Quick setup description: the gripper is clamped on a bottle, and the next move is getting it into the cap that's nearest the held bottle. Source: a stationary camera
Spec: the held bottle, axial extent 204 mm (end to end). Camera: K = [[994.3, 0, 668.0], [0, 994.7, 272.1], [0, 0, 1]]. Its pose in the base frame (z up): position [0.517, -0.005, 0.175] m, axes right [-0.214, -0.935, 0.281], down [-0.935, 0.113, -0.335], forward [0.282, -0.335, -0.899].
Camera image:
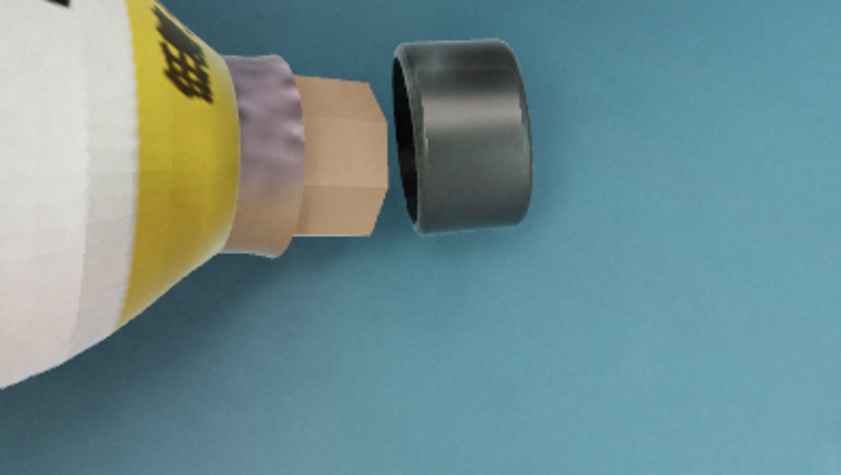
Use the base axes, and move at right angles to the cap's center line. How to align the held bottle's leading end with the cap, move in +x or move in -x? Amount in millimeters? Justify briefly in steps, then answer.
Move down in the image ≈ -2.5 mm, along [-0.90, 0.00, -0.44]
Move away from the camera ≈ -0.6 mm, along [0.44, 0.01, -0.90]
x: -2.5 × -0.9 + -0.6 × 0.44 = 2.0 mm
Final answer: +x, 2.0 mm
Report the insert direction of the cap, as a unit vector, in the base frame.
[0.01, -1.00, 0.00]
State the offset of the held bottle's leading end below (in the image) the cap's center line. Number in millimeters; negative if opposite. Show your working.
Leading end at [357, 161], cap at [405, 141]
Gap along the axis ≈ 7.3 mm
Pushed straight in, it lands at [406, 157]
Its miss has a component of 16.2 px down in the image
Scale that way ≈ 6.49 px/mm
Offset = 16.2 / 6.49 = 2.5 mm
Final answer: +2.5
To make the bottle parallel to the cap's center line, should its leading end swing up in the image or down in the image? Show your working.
Leading end at [357, 161]
30 mm back along its center line: [140, 150]
If it were straight, that would be at [140, 178]
The difference has a component of 27.0 px up in the image
At about 7.29 px/mm, that's 27.0 / 7.29 = 3.7 mm
Its tail end leans asin(3.7 / 30) = 7° that way, so its leading end points down in the image
Final answer: Up
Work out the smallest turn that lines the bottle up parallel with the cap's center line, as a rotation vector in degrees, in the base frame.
[-19, 0, -1]
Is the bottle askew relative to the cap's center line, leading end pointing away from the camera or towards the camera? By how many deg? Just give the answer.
Away, 18 deg
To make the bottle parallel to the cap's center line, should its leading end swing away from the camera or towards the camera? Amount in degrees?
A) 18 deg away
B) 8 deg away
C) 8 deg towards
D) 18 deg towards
D
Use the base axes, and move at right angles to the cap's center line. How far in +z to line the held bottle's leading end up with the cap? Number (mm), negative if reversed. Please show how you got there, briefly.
Move down in the image ≈ -2.5 mm, along [-0.90, 0.00, -0.44]
Move away from the camera ≈ -0.6 mm, along [0.44, 0.01, -0.90]
z: -2.5 × -0.44 + -0.6 × -0.9 = 1.6 mm
Final answer: +1.6
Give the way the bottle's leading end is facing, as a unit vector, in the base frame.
[0.03, -0.94, -0.34]
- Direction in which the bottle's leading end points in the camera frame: [0.78, -0.02, 0.63]
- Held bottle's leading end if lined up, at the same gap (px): [355, 145]
